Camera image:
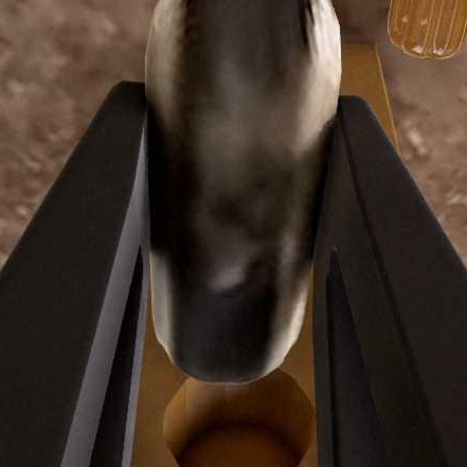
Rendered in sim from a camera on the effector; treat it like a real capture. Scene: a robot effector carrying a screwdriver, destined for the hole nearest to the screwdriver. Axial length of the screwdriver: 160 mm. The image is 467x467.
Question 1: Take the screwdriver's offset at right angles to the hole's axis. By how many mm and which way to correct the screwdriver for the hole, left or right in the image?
2 mm right

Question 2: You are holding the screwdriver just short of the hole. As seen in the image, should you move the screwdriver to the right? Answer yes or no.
Yes

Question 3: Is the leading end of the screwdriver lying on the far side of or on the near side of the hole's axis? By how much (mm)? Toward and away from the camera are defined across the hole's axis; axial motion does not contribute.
1 mm to the far side
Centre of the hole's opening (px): (240, 421)
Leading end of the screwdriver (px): (227, 342)
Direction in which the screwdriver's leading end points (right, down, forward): [-0.12, 0.72, 0.68]
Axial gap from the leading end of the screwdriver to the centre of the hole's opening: 17 mm
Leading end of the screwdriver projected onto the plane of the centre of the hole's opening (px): (225, 417)
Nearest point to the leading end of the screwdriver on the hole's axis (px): (244, 346)
